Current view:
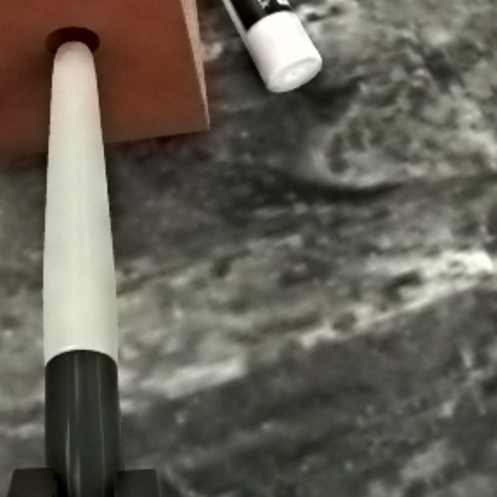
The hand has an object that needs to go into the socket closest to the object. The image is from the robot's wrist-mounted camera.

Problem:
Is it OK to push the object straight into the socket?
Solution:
Not yet. Swing the object's tail end 14° to the far side, pivoting on its leading end. Then guide it straight in.
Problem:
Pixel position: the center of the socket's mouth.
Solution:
(72, 42)
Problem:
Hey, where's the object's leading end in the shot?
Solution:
(73, 49)
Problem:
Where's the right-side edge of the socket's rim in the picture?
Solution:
(100, 41)
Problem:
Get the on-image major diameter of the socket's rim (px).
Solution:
55 px
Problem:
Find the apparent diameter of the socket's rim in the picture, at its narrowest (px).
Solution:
31 px
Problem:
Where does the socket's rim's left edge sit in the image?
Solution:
(44, 43)
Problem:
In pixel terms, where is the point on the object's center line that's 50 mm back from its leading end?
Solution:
(77, 211)
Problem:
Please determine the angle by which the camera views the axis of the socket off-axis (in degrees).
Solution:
56°
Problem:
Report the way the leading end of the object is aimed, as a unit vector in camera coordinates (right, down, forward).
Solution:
[-0.02, -0.75, 0.66]
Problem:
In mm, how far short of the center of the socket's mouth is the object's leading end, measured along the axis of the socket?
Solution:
1.7 mm
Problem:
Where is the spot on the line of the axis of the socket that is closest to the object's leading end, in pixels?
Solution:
(72, 48)
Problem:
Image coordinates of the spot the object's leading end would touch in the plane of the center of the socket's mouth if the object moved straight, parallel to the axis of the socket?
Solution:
(73, 43)
